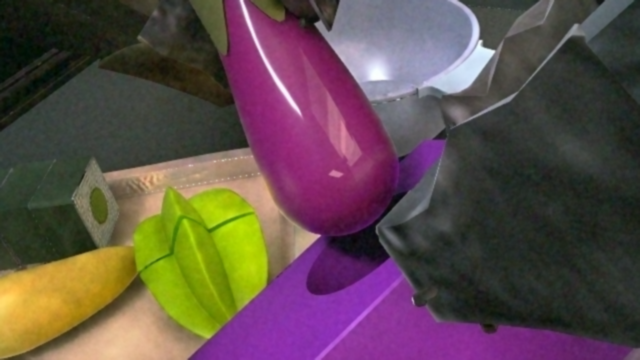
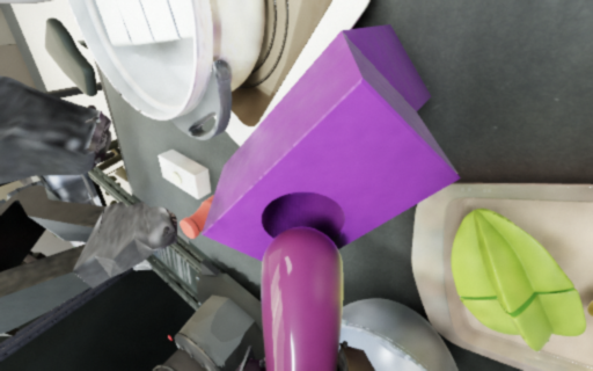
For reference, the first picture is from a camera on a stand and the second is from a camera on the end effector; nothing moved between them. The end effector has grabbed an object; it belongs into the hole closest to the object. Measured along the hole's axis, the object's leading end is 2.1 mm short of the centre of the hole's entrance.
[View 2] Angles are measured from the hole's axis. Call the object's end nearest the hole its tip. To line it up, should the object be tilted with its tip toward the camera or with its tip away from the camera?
Tilt it 20° with its tip away from the camera.
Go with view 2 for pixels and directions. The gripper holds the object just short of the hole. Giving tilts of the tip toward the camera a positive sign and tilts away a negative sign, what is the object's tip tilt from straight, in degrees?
+20°
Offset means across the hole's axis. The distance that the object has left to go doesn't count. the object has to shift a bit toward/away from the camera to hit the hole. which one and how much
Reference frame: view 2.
toward, 1.9 mm
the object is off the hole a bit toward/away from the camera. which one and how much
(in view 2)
away, 1.9 mm
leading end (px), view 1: [362, 228]
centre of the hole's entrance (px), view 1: [364, 240]
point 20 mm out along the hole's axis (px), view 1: [310, 175]
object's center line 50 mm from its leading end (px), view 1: [264, 39]
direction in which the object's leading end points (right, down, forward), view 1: [0.46, 0.89, -0.03]
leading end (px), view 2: [302, 228]
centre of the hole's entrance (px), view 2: [303, 221]
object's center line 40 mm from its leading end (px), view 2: [301, 340]
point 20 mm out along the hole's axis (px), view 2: [303, 265]
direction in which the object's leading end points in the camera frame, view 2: [0.01, -0.89, 0.46]
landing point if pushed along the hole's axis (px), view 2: [302, 224]
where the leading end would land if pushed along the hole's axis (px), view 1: [367, 235]
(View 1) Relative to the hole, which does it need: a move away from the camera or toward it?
toward
